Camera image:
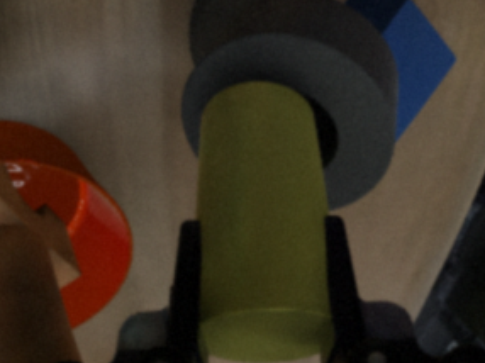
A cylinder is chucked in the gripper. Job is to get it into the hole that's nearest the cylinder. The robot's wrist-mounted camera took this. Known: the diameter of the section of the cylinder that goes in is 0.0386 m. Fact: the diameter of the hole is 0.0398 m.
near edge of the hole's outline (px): [302, 93]
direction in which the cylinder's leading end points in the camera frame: [-0.06, -0.68, 0.73]
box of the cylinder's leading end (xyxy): [201, 80, 314, 161]
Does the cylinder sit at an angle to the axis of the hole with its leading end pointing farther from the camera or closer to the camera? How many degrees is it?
4 degrees closer
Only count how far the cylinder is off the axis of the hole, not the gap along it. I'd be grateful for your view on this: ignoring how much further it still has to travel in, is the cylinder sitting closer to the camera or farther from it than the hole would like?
closer
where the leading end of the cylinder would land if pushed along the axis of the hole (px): [263, 111]
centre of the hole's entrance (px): [283, 135]
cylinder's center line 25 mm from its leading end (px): [259, 183]
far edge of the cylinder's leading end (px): [242, 160]
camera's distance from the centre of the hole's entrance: 17.4 cm
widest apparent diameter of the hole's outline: 111 px
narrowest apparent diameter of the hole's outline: 86 px
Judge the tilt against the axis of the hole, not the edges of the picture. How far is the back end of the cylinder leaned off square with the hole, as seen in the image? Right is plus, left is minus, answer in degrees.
19°
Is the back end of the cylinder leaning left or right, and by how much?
Right, 19°
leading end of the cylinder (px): [257, 124]
